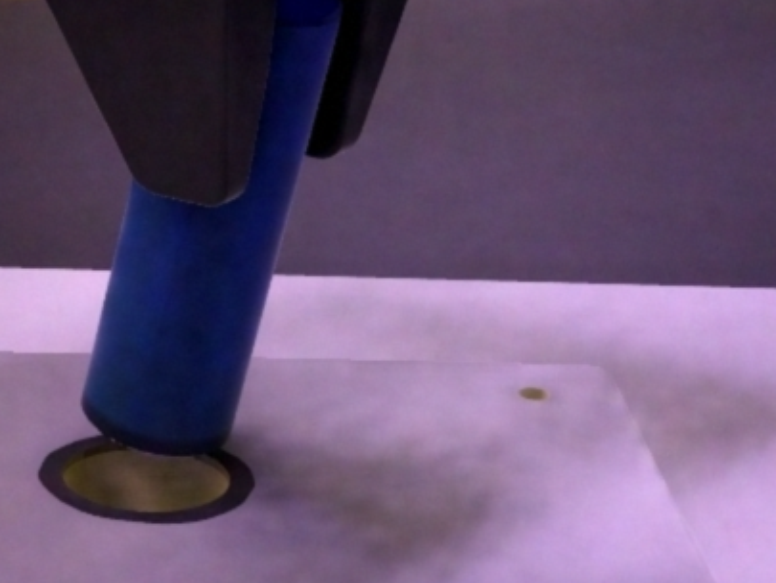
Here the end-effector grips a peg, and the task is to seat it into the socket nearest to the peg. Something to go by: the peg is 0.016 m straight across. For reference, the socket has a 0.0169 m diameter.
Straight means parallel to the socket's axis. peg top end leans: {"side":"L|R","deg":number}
{"side":"R","deg":9}

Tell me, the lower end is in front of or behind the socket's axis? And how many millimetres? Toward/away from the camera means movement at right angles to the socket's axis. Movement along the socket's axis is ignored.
8.1 mm behind

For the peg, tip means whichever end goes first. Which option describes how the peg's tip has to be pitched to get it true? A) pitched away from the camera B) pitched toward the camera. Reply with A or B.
B

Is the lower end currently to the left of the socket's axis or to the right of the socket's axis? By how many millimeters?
0.6 mm right

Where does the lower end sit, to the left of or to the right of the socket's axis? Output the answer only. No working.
Right

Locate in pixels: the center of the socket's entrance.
(146, 476)

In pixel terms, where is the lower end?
(155, 418)

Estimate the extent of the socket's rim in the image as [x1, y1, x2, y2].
[62, 441, 229, 511]

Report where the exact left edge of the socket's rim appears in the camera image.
(61, 471)

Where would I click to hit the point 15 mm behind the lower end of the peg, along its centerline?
(186, 294)

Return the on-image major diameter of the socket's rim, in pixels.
167

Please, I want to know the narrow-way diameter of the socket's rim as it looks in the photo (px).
69

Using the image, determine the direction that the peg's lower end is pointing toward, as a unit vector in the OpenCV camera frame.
[-0.25, 0.84, 0.48]

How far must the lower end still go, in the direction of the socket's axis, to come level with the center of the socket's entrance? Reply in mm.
2.9 mm

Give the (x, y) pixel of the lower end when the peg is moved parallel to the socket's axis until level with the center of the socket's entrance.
(154, 444)
